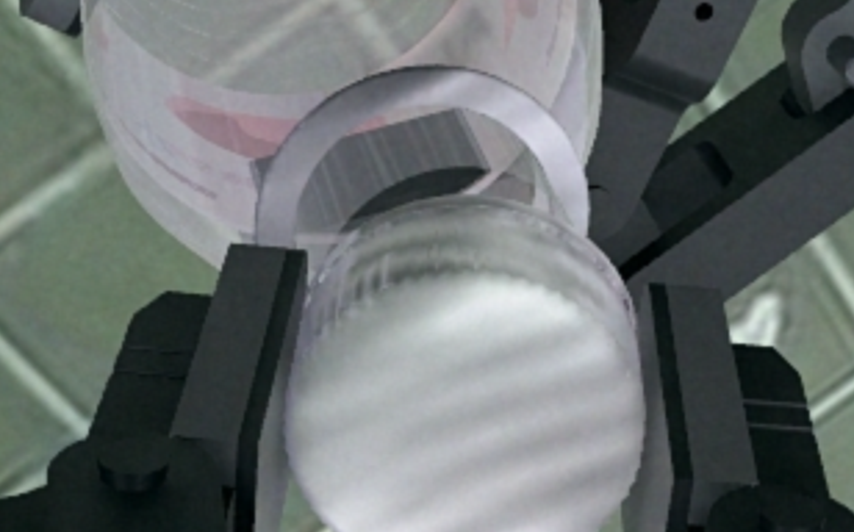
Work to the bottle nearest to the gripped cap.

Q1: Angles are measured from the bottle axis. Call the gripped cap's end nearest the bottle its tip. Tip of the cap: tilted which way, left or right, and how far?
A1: 11.6° to the right

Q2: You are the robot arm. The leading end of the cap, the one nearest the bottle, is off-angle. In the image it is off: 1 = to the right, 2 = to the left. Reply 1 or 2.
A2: 1

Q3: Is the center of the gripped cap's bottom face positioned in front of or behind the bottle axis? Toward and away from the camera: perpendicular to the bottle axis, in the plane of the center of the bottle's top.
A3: Behind

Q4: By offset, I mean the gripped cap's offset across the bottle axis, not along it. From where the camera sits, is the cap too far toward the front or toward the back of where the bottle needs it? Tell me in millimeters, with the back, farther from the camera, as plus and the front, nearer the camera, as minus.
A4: +2.9 mm

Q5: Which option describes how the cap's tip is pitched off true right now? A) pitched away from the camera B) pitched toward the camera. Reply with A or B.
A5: A

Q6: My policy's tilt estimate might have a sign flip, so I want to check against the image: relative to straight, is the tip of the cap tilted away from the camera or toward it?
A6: The tip is tilted away from the camera.
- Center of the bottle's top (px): (425, 227)
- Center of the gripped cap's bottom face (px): (469, 348)
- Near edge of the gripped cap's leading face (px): (410, 201)
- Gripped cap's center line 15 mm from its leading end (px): (465, 432)
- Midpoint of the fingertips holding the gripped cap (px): (467, 390)
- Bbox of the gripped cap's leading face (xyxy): [296, 193, 639, 493]
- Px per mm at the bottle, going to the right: 10.2
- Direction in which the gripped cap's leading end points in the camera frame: [-0.07, -0.48, 0.87]
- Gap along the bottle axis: 19.8 mm
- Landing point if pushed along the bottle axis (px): (430, 254)
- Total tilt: 12.4 degrees
